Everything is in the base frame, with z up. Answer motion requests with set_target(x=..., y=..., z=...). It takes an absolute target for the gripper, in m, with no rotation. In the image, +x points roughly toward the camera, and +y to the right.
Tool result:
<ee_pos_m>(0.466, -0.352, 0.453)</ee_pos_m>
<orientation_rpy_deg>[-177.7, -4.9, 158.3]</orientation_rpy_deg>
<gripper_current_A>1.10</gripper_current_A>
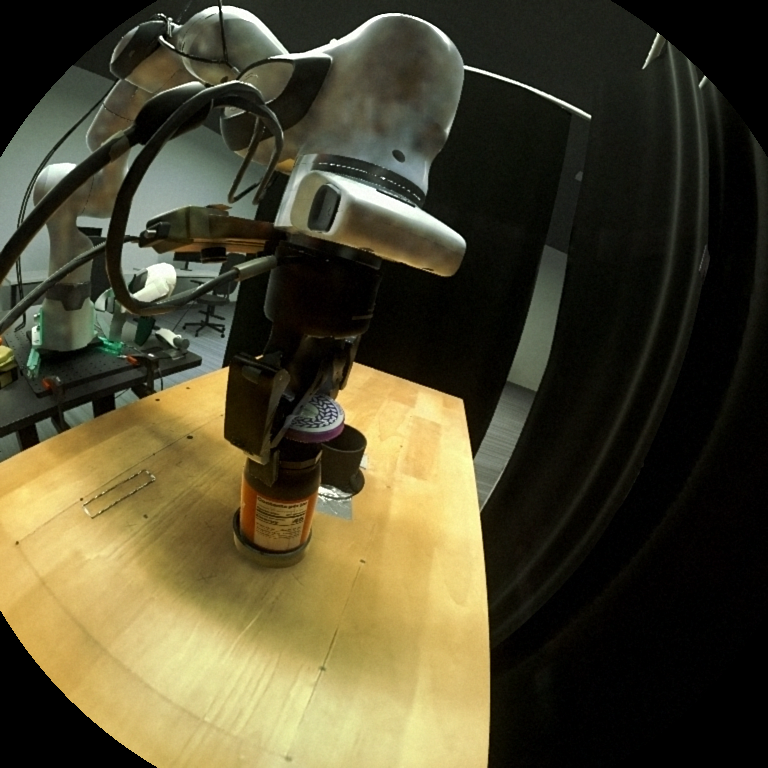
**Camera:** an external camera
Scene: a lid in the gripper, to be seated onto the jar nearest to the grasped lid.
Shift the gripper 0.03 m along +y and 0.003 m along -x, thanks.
set_target(x=0.463, y=-0.322, z=0.453)

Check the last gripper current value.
1.10 A
